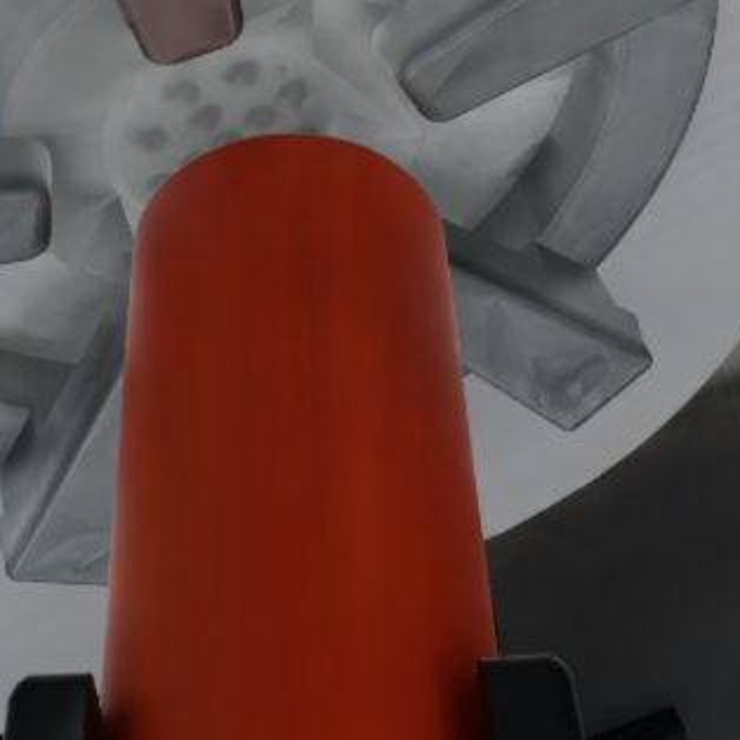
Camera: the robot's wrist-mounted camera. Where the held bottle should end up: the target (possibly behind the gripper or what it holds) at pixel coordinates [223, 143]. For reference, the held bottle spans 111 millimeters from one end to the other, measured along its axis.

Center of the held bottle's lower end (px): (288, 248)
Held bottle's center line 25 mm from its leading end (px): (293, 410)
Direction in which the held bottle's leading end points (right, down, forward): [0.00, -0.64, 0.77]
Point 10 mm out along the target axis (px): (241, 196)
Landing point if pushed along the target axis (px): (251, 143)

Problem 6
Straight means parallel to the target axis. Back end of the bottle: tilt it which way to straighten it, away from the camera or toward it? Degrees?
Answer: Away from the camera, 5°

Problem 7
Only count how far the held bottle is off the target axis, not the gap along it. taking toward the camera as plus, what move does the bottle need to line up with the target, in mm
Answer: +2 mm

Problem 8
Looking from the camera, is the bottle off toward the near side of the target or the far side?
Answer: Far side

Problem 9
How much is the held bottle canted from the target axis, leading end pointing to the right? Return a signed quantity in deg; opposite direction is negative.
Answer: 12
